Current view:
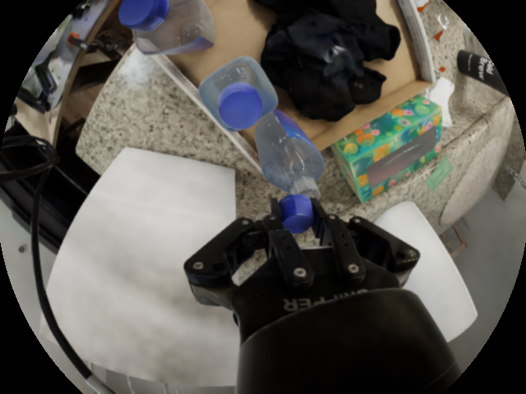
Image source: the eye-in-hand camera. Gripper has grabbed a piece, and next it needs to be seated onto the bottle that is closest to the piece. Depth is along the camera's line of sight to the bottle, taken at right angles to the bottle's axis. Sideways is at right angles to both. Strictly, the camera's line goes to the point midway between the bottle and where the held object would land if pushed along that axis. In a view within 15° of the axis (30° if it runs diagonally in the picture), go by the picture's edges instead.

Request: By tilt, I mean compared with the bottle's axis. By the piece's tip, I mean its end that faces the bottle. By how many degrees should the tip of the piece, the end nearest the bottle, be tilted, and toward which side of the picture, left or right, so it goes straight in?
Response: 5° to the left
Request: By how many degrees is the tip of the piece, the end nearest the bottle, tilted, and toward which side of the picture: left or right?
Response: 5° to the right
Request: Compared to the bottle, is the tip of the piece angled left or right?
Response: Right.
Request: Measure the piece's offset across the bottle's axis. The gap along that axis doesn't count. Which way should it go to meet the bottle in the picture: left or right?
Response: Right
